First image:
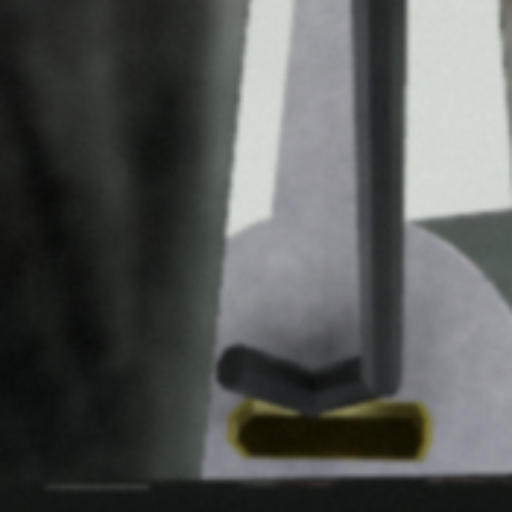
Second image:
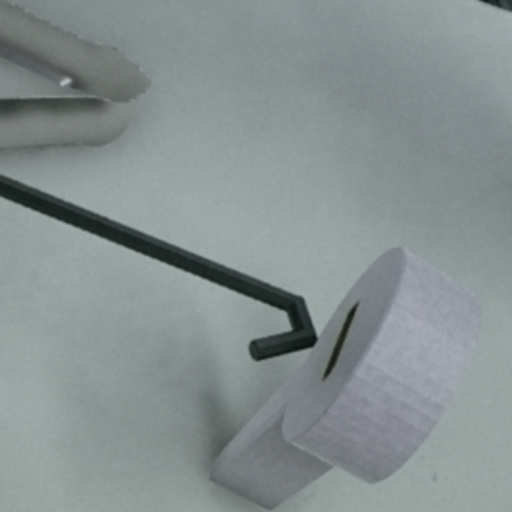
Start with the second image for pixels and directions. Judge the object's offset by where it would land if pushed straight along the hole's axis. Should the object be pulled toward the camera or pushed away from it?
pulled

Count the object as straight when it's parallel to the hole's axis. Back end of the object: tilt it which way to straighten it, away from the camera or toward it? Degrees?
Toward the camera, 6°

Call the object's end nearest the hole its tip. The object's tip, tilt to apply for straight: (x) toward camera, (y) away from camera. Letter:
y

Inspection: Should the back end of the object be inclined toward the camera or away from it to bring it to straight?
The back end should be inclined 6° toward the camera.

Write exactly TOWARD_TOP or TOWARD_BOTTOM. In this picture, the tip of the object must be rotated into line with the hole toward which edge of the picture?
TOWARD_BOTTOM

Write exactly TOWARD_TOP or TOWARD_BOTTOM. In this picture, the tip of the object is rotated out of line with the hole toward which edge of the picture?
TOWARD_TOP

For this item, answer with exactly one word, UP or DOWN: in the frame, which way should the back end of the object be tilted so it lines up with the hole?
UP

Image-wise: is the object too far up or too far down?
Too far down

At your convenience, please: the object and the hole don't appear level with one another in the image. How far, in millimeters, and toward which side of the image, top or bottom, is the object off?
Toward the bottom, 3 mm
